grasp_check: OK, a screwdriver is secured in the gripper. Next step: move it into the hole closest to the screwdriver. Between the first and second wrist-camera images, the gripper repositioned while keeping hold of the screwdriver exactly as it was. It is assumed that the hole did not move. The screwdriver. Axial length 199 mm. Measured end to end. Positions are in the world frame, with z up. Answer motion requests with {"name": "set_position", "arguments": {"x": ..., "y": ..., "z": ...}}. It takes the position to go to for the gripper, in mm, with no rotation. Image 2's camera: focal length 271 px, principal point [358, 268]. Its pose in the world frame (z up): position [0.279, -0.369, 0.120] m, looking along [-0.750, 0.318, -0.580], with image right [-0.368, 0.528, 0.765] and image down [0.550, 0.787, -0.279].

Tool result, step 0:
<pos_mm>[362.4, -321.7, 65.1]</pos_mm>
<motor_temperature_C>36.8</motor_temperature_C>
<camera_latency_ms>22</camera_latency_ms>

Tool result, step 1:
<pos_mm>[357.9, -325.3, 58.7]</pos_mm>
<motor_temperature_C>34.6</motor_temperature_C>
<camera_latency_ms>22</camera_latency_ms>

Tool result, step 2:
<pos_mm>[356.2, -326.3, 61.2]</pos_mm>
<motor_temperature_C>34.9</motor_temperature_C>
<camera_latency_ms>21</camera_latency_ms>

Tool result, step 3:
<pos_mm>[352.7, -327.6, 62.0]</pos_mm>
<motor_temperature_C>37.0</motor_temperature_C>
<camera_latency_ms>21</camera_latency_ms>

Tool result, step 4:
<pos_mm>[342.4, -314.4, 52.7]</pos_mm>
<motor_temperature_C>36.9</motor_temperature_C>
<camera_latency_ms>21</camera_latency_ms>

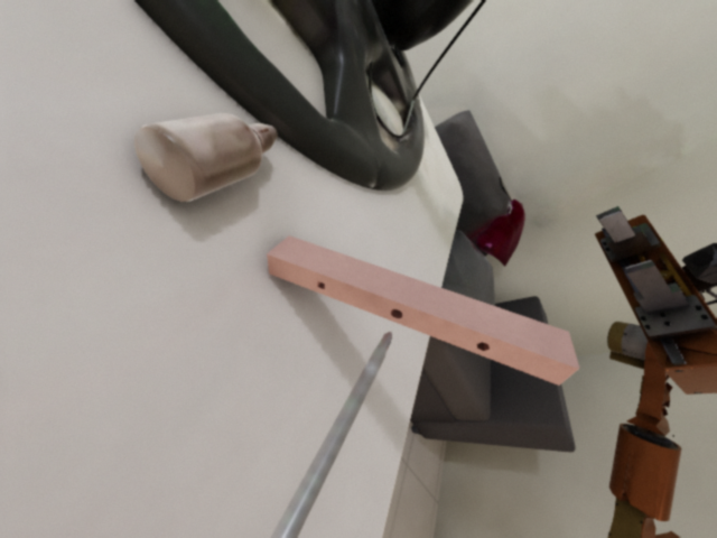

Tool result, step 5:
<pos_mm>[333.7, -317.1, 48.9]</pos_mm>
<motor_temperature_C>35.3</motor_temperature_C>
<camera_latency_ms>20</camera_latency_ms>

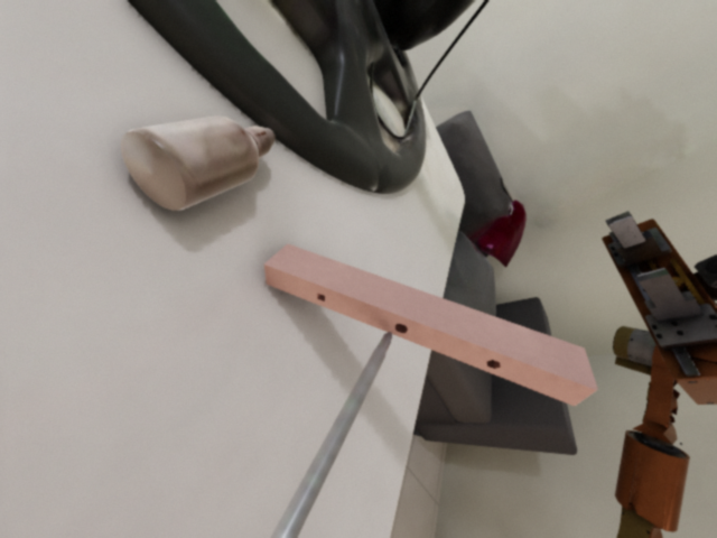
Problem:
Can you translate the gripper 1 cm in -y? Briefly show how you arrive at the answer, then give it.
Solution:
Now at [333.7, -317.1, 48.9]
Move by [0.0, -10.0, 0.0]
x: 333.7 + 0.0 = 333.7
y: -317.1 - 10.0 = -327.1
z: 48.9 + 0.0 = 48.9
So: {"name": "set_position", "arguments": {"x": 333.7, "y": -327.1, "z": 48.9}}

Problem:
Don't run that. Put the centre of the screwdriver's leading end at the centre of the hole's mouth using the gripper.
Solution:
{"name": "set_position", "arguments": {"x": 332.4, "y": -317.4, "z": 54.9}}

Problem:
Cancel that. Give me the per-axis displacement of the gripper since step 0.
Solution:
[-28.7, 4.6, -16.2]

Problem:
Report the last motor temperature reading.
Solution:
35.3 C
